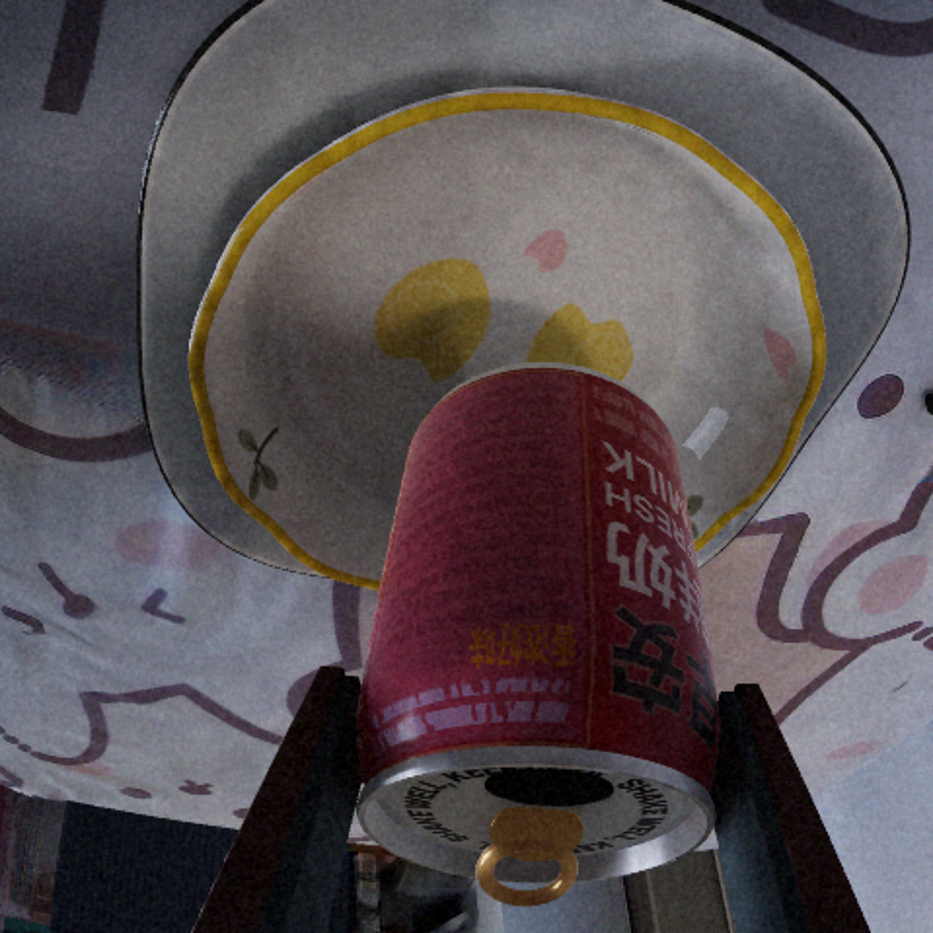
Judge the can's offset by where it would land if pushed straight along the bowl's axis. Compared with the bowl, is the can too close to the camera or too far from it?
Too far

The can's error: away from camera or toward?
Away from the camera.

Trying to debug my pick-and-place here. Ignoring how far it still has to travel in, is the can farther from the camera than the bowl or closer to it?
Farther

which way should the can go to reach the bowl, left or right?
left

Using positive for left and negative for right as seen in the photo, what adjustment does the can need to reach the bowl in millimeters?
+4.2 mm

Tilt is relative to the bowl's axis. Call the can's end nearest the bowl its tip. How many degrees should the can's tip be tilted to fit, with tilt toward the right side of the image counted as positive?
-7°

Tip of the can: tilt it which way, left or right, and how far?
7° to the left

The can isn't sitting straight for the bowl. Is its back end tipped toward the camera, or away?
Toward

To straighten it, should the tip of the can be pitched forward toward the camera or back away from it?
The tip should be pitched forward toward the camera.
